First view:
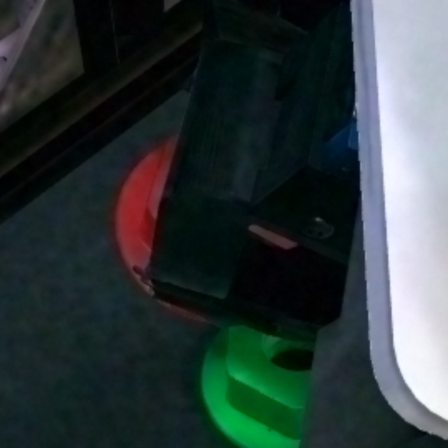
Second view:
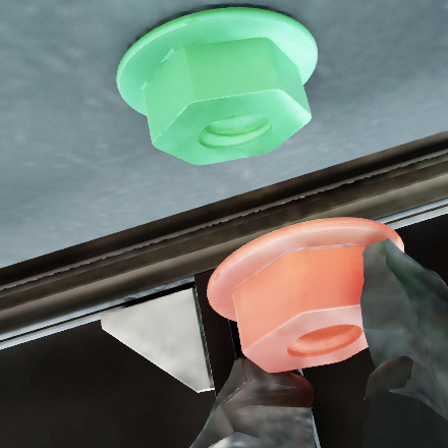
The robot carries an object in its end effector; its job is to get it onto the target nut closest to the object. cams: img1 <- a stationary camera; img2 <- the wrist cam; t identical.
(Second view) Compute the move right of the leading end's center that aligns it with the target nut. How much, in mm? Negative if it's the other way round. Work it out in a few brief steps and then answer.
Leading end at (307, 270), target nut at (235, 133)
Gap along the axis ≈ 23.1 mm
Pushed straight on, it lands at (276, 151)
Its miss has a component of 35.5 px right
Scale that way ≈ 5.69 px/mm
Offset = 35.5 / 5.69 = 6.2 mm
=> -6.2

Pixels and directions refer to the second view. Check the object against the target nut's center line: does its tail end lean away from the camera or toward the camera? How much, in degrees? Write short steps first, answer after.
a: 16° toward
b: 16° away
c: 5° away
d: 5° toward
If it were straight, the object would be seen about 80° from end-on
It's seen about 64° from end-on
Its tail end leans 80 - 64 = 16° toward the camera, so its leading end points away from the camera
=> a

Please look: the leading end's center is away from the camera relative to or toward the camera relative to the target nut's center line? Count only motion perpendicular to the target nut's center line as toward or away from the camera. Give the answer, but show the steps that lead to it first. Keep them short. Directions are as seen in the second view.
The second view: leading end at (307, 270), target nut at (235, 133)
The first view: leading end at (220, 228), target nut at (297, 339)
Let g be the gap along the axis, d the offset away from the second view's camera, and s the offset to the right in the second view
s ≈ 6.2 mm
In the second view it looks 25.8 mm out along the axis: 0.9 g + 0.43 d - 0.02 s = 25.8
In the first view it looks -11.9 mm across the axis (right is positive): -0.59 d - 0.81 s = -11.9
Solving: g = 23.2 mm, d = 11.7 mm
=> away

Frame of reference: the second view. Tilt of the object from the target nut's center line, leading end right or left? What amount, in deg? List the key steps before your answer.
Leading end at (307, 270)
10 mm back along its center line: (321, 325)
If it were straight, that would be at (322, 328)
The difference has a component of 0.7 px left
At about 6.09 px/mm, that's 0.7 / 6.09 = 0.1 mm
Its tail end leans asin(0.1 / 10) = 1° that way, so its leading end points right
=> right, 1°
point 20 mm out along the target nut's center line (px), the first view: (296, 267)
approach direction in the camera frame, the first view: [0.12, 0.65, 0.75]
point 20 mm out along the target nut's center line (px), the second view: (262, 247)
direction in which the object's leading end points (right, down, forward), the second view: [-0.26, -0.77, 0.58]
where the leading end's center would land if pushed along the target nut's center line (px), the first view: (227, 313)
